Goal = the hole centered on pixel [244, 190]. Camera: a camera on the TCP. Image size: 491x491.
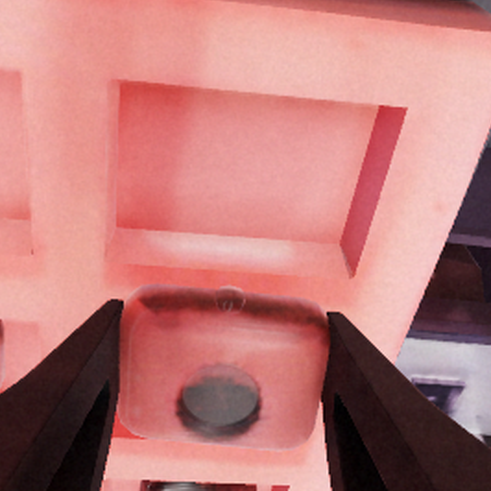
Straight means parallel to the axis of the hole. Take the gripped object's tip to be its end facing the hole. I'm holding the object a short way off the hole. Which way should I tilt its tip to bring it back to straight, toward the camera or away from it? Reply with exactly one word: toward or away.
toward
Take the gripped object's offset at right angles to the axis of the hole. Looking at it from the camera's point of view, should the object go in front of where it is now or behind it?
front
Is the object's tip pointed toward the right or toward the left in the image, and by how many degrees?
Toward the right, 2°
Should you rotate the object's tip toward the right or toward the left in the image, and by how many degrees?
Toward the left, 2°
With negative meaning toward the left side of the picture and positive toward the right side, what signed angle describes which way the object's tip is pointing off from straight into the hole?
+2°
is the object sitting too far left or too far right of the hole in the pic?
too far left
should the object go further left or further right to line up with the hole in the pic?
further right
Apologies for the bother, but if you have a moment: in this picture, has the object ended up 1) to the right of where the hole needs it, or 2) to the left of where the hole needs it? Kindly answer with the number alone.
2
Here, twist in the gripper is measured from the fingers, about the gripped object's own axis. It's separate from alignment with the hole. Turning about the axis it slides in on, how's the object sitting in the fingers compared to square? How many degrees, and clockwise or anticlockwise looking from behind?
3 degrees clockwise
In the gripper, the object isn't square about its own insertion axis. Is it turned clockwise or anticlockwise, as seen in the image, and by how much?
clockwise, 3°
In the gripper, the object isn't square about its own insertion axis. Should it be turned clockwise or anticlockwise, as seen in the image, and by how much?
anticlockwise, 3°
